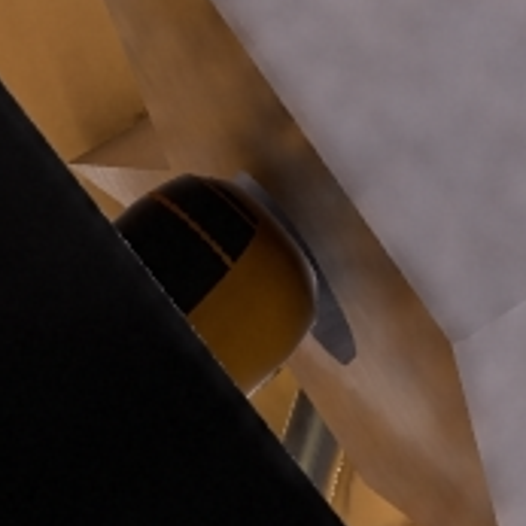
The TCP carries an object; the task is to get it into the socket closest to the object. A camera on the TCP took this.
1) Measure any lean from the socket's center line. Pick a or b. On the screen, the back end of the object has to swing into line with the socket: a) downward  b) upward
b

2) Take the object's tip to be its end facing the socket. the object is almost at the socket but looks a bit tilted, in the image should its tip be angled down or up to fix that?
its tip should be angled down.

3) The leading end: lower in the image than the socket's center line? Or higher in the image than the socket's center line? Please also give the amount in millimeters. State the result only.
3.3 mm higher

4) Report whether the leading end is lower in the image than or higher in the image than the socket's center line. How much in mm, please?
3.3 mm higher

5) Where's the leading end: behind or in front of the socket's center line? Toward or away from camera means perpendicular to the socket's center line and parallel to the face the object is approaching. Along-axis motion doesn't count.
in front

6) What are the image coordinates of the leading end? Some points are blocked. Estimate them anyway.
(275, 227)

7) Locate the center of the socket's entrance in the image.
(292, 269)

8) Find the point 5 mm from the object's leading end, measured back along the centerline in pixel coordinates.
(223, 273)

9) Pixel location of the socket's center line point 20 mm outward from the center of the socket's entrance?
(61, 412)

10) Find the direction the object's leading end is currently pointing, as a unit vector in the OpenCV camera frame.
[0.73, -0.64, 0.24]

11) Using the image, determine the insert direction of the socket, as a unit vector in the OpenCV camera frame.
[0.83, -0.50, 0.24]

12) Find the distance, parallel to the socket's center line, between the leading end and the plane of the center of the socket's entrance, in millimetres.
0.6 mm

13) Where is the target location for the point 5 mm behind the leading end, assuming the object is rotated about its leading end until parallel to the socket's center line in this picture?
(216, 263)

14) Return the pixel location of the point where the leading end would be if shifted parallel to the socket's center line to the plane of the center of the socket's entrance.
(281, 223)
